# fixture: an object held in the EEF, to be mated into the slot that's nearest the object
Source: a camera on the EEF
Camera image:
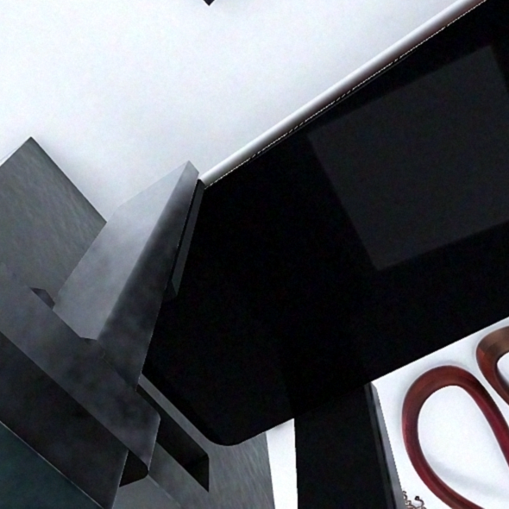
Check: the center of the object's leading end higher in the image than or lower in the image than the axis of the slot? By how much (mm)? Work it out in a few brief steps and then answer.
Leading end at [147, 362], slot at [135, 400]
Gap along the axis ≈ 7.6 mm
Pushed straight in, it lands at [126, 373]
Its miss has a component of 27.5 px toward the top of the picture
Scale that way ≈ 3.58 px/mm
Offset = 27.5 / 3.58 = 7.7 mm
=> Higher, 7.7 mm
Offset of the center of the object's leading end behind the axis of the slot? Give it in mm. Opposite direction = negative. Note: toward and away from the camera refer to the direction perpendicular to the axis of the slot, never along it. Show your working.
Leading end at [147, 362], slot at [135, 400]
Gap along the axis ≈ 7.6 mm
Pushed straight in, it lands at [126, 373]
Its miss has a component of 2.9 px away from the viewer
Scale that way ≈ 1.87 px/mm
Offset = 2.9 / 1.87 = 1.6 mm
=> 1.6
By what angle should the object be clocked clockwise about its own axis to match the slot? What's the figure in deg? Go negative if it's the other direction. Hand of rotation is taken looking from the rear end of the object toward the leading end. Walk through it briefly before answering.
Across its leading end, its midline runs from [70, 284] to [215, 431]
Matched to the slot, that would run from [69, 285] to [215, 429]
So it's rolled about 1° clockwise
=> -1
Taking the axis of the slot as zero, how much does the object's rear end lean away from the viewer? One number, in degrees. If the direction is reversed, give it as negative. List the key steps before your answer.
If it were straight, the object would be seen about 61° from end-on
It's seen about 58° from end-on
Its rear end leans 61 - 58 = 3° toward the viewer, so its leading end points away from the viewer
=> -3
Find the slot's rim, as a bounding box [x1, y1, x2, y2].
[42, 300, 209, 493]
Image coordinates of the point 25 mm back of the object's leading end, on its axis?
[215, 323]
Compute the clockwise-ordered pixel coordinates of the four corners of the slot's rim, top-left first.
[56, 300], [209, 455], [209, 493], [42, 330]
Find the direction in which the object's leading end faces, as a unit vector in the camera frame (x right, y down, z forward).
[-0.79, 0.54, 0.30]
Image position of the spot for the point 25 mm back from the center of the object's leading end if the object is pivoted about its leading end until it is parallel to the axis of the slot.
[217, 323]
